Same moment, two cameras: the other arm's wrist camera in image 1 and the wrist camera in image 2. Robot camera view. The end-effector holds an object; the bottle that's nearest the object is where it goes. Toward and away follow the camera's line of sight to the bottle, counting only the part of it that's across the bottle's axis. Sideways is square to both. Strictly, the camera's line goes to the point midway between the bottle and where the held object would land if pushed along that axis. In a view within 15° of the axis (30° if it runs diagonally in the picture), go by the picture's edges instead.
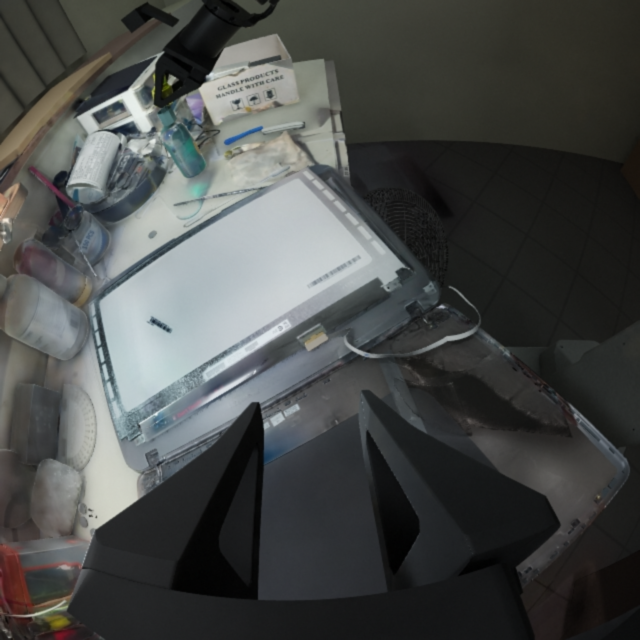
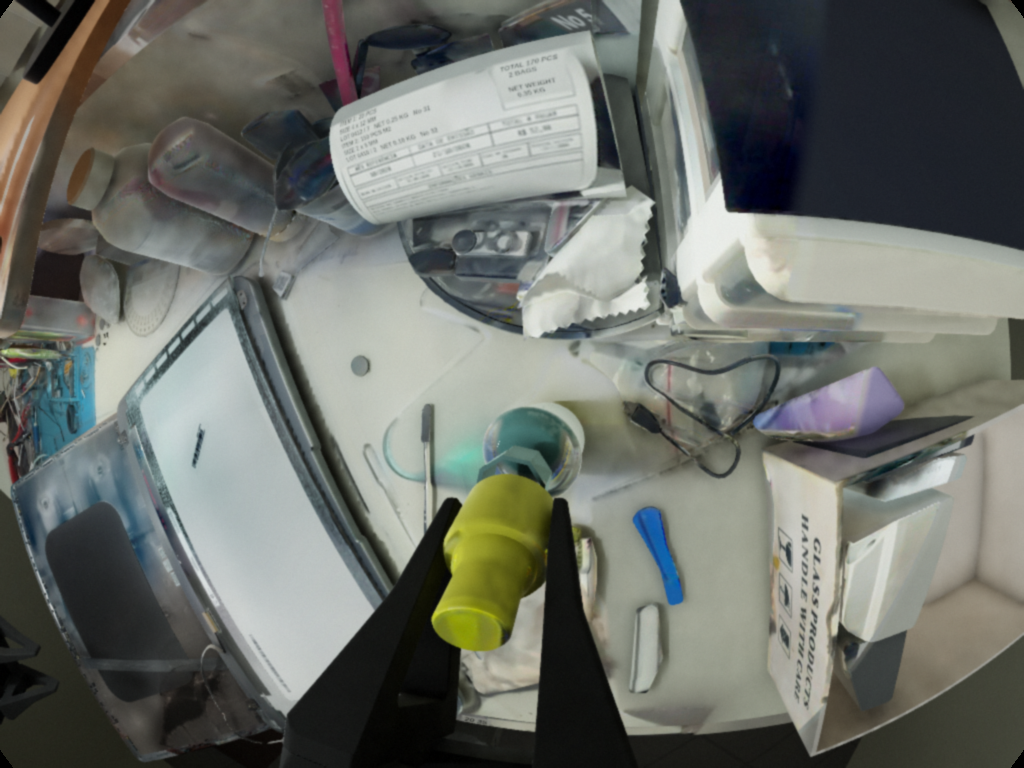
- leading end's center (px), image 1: (164, 102)
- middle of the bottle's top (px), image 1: (163, 110)
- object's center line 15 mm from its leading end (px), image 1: (162, 94)
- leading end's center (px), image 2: (512, 514)
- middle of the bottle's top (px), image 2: (509, 490)
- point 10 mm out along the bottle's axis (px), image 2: (502, 498)
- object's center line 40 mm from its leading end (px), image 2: (479, 605)
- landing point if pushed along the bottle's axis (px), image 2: (518, 505)
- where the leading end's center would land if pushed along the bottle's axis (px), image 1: (167, 108)
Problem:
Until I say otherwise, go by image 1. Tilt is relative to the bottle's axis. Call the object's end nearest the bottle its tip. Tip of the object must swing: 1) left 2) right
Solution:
2
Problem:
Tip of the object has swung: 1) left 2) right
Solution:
1
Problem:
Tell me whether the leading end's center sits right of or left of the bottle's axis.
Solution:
right
